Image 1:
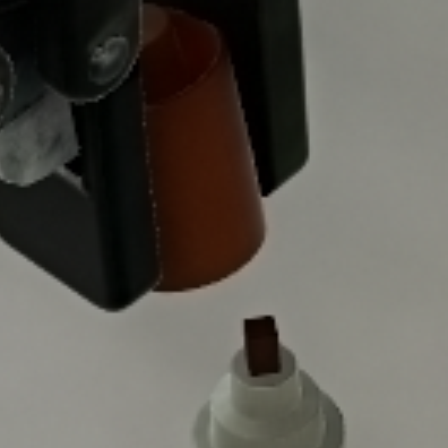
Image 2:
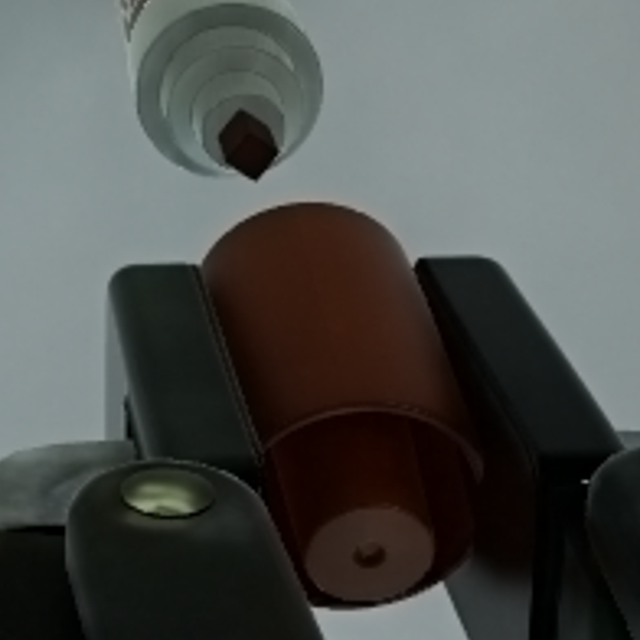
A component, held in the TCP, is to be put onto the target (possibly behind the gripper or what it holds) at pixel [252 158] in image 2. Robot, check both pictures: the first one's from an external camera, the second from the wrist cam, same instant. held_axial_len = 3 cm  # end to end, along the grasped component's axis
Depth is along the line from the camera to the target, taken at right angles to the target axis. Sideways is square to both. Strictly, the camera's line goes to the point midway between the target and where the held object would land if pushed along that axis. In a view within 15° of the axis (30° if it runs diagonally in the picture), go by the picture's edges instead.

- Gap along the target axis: 0.011 m
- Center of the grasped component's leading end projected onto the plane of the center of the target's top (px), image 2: (283, 240)
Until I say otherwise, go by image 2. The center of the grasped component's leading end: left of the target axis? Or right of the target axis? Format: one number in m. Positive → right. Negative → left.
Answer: 0.000
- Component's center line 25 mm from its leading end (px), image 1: (139, 64)
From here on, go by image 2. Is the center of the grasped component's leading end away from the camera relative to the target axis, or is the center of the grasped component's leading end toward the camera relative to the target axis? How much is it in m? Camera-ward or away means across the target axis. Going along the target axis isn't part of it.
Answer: Away, 0.008 m
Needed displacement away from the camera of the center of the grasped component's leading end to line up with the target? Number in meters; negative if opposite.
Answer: -0.008
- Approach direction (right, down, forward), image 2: [0.01, -0.27, 0.96]
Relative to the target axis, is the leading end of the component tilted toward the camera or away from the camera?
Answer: Toward
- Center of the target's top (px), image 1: (260, 326)
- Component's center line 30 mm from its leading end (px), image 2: (369, 552)
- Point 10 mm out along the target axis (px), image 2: (267, 202)
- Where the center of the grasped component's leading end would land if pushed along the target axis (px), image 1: (193, 308)
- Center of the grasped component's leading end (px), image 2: (301, 291)
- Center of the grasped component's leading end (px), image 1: (188, 243)
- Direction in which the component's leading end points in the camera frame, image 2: [-0.01, -0.46, 0.89]
